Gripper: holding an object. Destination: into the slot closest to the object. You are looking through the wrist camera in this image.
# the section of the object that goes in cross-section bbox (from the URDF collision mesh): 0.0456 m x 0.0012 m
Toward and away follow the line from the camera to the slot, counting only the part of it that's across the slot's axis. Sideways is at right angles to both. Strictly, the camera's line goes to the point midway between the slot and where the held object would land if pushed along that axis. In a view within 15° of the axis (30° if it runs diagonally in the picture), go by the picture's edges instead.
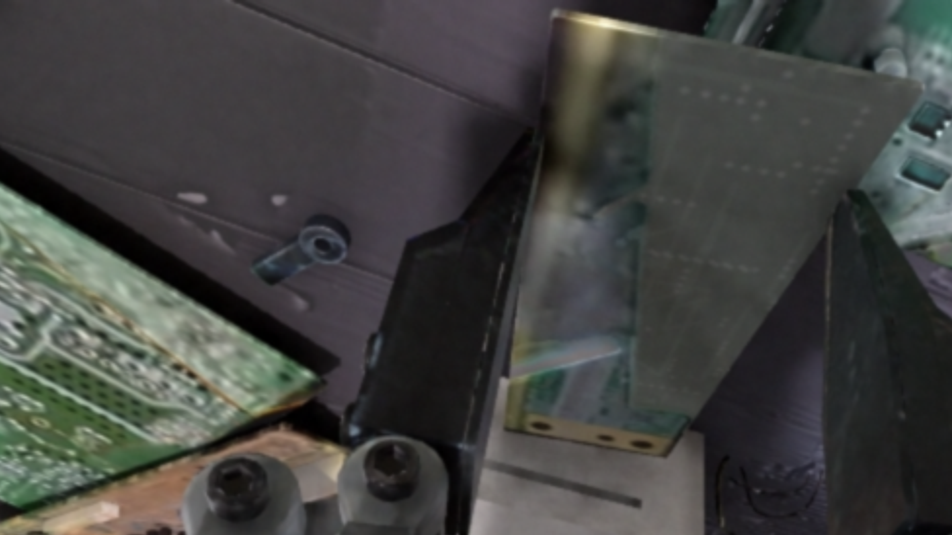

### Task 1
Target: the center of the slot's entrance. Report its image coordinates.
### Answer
(563, 483)
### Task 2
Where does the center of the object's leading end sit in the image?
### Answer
(585, 443)
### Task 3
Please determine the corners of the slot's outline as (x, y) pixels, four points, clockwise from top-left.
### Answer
(482, 457), (642, 499), (641, 509), (480, 467)
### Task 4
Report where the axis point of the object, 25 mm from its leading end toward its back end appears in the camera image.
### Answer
(597, 411)
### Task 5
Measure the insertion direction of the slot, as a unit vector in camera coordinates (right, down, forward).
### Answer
[-0.31, 0.58, 0.75]
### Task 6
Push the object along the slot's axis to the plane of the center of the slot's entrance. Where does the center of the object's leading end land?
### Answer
(569, 471)
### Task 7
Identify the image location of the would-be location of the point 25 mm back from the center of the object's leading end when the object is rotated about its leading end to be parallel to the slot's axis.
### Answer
(617, 387)
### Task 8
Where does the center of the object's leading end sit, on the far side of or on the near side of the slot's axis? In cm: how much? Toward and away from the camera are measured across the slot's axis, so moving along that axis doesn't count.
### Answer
far side, 0.5 cm
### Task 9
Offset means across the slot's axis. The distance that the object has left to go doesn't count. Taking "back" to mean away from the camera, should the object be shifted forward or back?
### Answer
forward
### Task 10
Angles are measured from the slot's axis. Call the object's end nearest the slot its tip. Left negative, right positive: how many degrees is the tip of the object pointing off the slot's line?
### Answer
2.8°
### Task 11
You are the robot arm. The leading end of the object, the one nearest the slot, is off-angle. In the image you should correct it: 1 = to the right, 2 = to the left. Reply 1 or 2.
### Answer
2
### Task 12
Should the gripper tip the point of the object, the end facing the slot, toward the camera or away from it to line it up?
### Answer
Toward the camera
